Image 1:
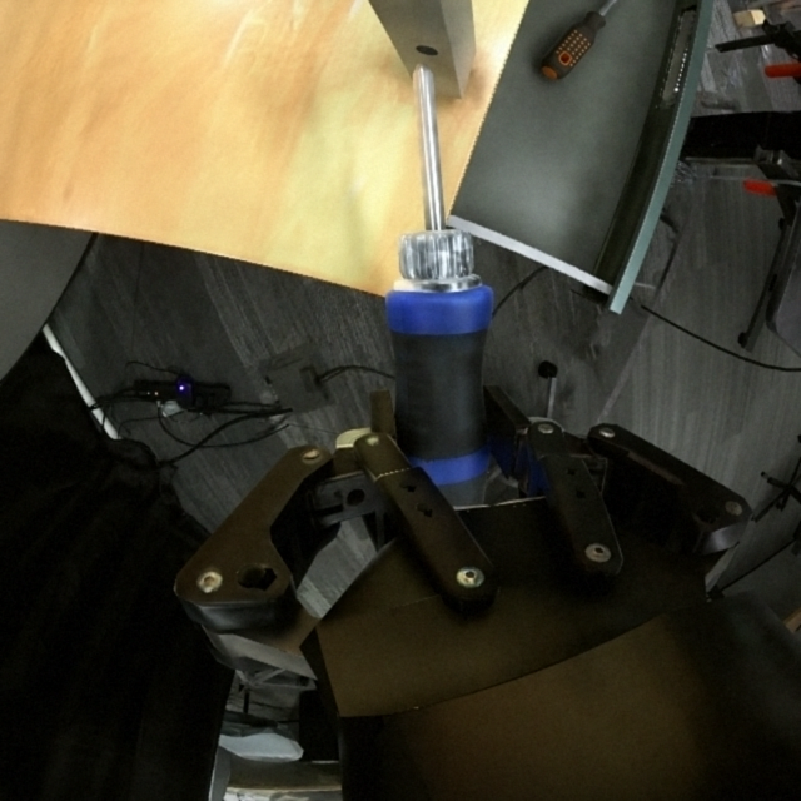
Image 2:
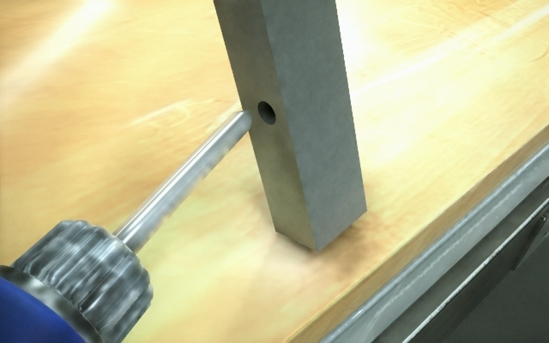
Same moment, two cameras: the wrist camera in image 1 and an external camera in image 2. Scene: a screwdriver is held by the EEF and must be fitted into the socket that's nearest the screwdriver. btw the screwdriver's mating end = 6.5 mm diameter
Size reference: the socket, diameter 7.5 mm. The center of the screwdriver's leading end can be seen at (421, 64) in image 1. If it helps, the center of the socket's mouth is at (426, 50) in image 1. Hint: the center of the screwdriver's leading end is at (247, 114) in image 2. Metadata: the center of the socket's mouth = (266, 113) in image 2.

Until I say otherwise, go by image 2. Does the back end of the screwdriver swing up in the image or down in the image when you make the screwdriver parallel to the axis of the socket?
Up

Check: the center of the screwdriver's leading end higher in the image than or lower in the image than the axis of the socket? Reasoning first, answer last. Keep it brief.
Leading end at (247, 114), socket at (266, 113)
Gap along the axis ≈ 7.0 mm
Pushed straight in, it lands at (265, 104)
Its miss has a component of 8.3 px up in the image
Scale that way ≈ 3.53 px/mm
Offset = 8.3 / 3.53 = 2.4 mm
Final answer: Higher

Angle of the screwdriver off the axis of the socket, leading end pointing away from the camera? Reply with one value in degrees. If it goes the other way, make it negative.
15

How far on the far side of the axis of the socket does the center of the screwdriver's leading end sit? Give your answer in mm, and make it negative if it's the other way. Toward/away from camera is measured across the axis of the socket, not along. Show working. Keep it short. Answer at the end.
Image 2: leading end at (247, 114), socket at (266, 113)
Image 1: leading end at (421, 64), socket at (426, 50)
Let g be the gap along the axis, d the offset away from image 2's camera, and s the offset downward in image 2
s ≈ -2.3 mm
In image 2 it looks 4.8 mm out along the axis: 0.83 g + 0.55 d + 0.01 s = 4.8
In image 1 it looks -0.2 mm across the axis (right is positive): -0.74 d + 0.67 s = -0.2
Solving: g = 7.0 mm, d = -1.8 mm
Final answer: -1.8
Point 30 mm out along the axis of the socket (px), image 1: (403, 127)
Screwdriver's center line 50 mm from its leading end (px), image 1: (432, 208)
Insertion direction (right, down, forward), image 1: [0.26, -0.87, -0.42]
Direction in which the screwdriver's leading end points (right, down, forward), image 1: [-0.07, -0.91, -0.42]
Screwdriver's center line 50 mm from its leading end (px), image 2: (130, 234)
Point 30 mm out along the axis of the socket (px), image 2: (182, 162)
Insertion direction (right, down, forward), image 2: [0.71, -0.48, 0.51]
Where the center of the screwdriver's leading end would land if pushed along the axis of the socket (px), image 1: (427, 47)

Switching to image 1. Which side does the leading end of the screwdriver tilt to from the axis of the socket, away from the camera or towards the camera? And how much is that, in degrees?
Away, 2 degrees

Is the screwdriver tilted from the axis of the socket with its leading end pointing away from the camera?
Yes
